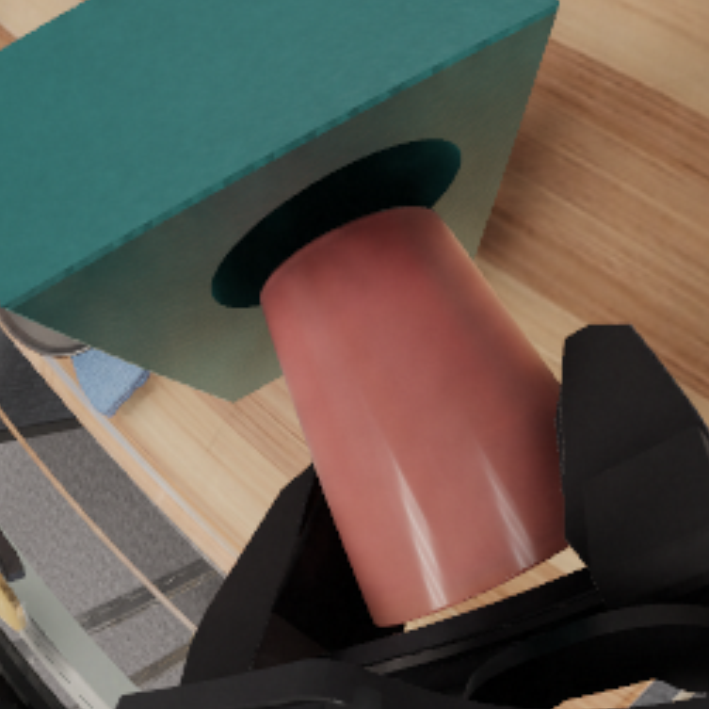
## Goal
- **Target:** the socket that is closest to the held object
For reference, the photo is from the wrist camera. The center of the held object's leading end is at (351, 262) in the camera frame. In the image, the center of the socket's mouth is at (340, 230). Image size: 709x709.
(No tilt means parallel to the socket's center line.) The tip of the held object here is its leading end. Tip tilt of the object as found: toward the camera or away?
As found, the tip is tilted 5° away from the camera.

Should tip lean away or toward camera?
toward

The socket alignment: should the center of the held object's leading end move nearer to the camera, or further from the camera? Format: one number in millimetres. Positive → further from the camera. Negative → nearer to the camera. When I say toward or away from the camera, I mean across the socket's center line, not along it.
-10.3

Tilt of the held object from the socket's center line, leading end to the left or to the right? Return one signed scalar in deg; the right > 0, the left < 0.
+5

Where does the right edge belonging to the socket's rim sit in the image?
(461, 157)

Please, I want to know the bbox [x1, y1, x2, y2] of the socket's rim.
[210, 138, 460, 307]

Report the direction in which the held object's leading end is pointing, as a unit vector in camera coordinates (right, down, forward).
[-0.44, -0.80, 0.41]

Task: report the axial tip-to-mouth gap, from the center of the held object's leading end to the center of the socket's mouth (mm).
2.3

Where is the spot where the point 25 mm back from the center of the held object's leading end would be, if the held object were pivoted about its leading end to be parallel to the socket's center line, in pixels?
(432, 393)

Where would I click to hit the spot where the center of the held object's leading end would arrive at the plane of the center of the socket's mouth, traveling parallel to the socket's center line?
(344, 251)

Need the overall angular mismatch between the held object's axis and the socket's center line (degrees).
7
